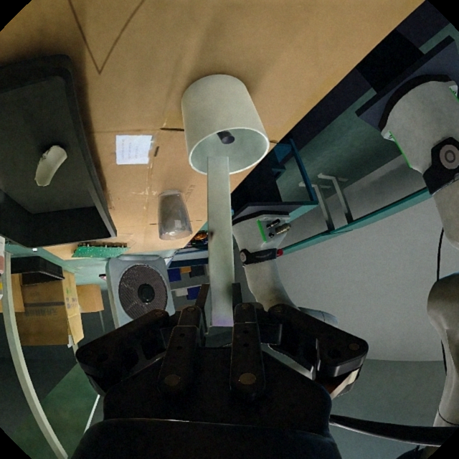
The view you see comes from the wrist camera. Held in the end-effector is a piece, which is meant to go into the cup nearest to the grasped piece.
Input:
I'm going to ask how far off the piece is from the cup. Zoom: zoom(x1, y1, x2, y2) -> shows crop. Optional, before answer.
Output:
zoom(110, 70, 290, 250)
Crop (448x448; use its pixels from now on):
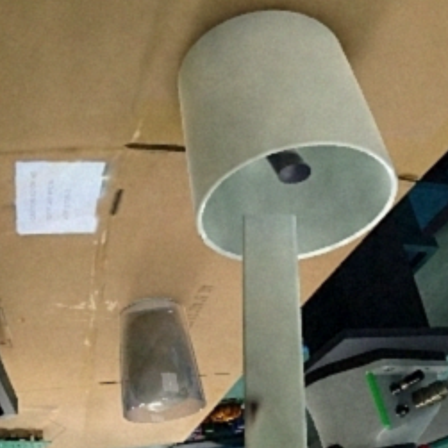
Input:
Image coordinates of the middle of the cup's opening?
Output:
(299, 211)
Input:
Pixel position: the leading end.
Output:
(268, 216)
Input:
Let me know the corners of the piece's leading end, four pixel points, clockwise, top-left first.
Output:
(241, 214), (295, 212), (295, 217), (243, 220)
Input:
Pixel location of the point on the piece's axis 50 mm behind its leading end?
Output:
(270, 337)
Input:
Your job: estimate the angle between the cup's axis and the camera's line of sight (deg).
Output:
57°
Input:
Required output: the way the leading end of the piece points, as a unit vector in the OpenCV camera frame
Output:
[-0.04, -0.97, 0.24]
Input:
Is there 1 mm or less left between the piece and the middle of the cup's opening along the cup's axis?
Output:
no
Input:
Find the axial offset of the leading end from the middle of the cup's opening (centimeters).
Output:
0.51 cm
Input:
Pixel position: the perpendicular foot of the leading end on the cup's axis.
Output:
(301, 221)
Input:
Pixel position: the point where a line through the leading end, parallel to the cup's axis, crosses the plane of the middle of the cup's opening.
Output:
(266, 205)
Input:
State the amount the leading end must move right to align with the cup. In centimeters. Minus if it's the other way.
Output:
1.20
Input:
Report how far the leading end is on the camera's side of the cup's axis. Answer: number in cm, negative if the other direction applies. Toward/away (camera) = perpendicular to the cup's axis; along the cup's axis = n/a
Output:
0.95
